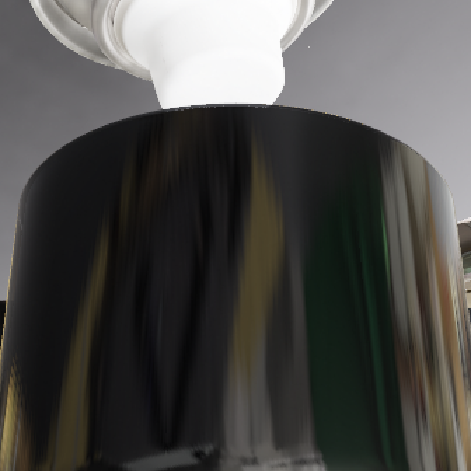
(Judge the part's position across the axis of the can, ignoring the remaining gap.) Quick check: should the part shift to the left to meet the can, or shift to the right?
It should shift to the right.

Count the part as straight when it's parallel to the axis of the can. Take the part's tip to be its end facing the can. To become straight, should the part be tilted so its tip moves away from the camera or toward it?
It should be tilted so its tip moves toward the camera.

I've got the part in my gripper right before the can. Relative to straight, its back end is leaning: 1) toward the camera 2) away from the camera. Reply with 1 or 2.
1

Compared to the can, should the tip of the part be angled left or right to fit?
Left.

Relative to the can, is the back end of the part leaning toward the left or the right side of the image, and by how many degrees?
Toward the left side, 10 degrees
